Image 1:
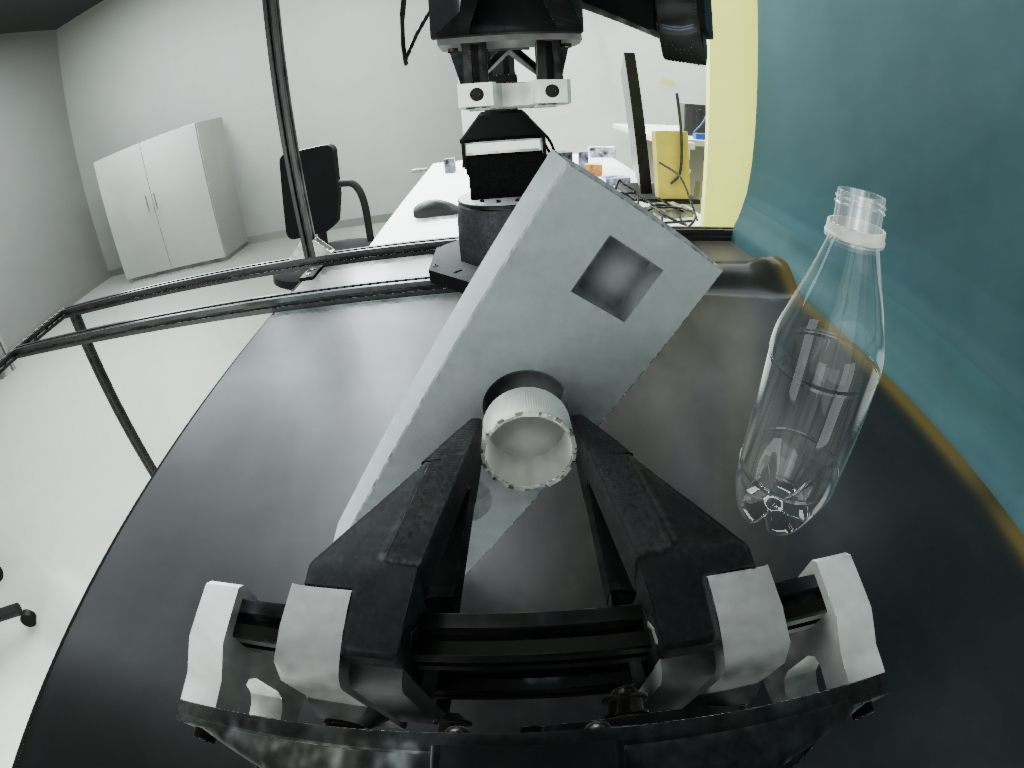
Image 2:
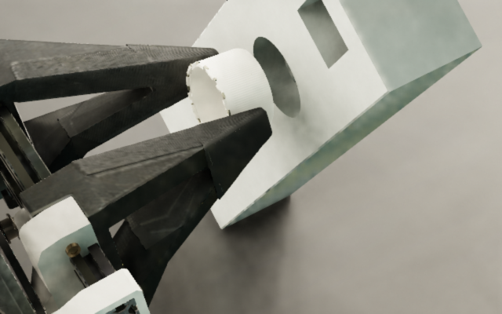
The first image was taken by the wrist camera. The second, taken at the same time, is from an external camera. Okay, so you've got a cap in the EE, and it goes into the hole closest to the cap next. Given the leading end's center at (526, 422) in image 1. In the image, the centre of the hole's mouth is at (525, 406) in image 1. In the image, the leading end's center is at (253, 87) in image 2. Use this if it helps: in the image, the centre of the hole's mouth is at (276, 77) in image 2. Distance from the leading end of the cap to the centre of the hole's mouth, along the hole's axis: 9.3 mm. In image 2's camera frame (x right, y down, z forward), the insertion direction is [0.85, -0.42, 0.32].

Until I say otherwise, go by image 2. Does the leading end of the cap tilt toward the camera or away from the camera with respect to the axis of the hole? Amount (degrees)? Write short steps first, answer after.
If it were straight, the cap would be seen about 70° from end-on
It's seen about 67° from end-on
Its tail end leans 70 - 67 = 3° toward the camera, so its leading end points away from the camera
Answer: Away, 3 deg
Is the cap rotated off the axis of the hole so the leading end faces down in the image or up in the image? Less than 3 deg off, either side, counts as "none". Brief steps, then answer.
Leading end at (253, 87)
10 mm back along its center line: (228, 96)
If it were straight, that would be at (228, 99)
The difference has a component of 2.3 px up in the image
At about 2.9 px/mm, that's 2.3 / 2.9 = 0.8 mm
Its tail end leans asin(0.8 / 10) = 5° that way, so its leading end points down in the image
Answer: Down
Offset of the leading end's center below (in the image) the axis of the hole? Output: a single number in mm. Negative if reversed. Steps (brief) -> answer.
Leading end at (253, 87), hole at (276, 77)
Gap along the axis ≈ 9.3 mm
Pushed straight in, it lands at (275, 76)
Its miss has a component of 0.8 px up in the image
Scale that way ≈ 2.87 px/mm
Offset = 0.8 / 2.87 = 0.3 mm
Answer: -0.3
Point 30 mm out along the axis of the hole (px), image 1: (532, 463)
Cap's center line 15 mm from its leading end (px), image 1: (528, 448)
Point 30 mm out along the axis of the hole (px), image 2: (202, 112)
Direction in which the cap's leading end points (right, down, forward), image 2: [0.86, -0.34, 0.38]
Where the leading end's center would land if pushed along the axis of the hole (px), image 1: (524, 406)
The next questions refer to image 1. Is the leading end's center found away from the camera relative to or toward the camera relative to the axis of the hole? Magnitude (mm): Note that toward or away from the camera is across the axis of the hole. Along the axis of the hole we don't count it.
Away, 0.1 mm
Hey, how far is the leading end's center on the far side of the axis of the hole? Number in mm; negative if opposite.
0.1
